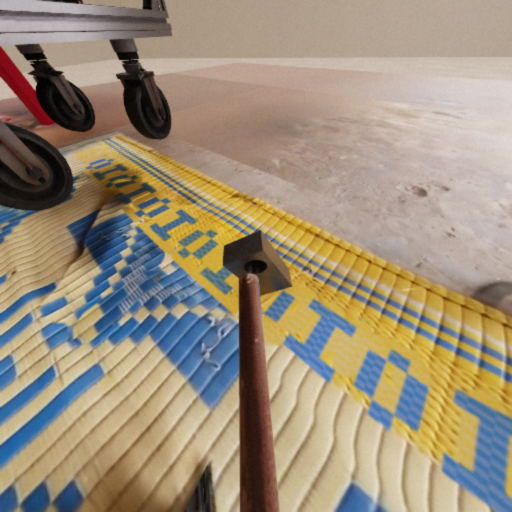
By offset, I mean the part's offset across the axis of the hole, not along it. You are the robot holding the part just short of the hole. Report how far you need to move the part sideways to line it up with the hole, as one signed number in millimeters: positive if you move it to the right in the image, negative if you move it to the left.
+8.2 mm
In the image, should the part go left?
No
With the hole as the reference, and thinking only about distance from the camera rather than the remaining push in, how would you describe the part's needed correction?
Closer to the camera
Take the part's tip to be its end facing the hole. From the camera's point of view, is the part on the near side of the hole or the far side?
The far side.
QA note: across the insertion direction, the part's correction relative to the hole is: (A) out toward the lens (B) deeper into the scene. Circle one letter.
A
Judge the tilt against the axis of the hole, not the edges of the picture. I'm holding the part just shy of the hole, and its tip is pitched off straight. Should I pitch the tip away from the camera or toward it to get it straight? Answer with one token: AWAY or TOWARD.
TOWARD
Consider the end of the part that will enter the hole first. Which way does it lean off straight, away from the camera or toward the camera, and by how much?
Away from the camera, 2°
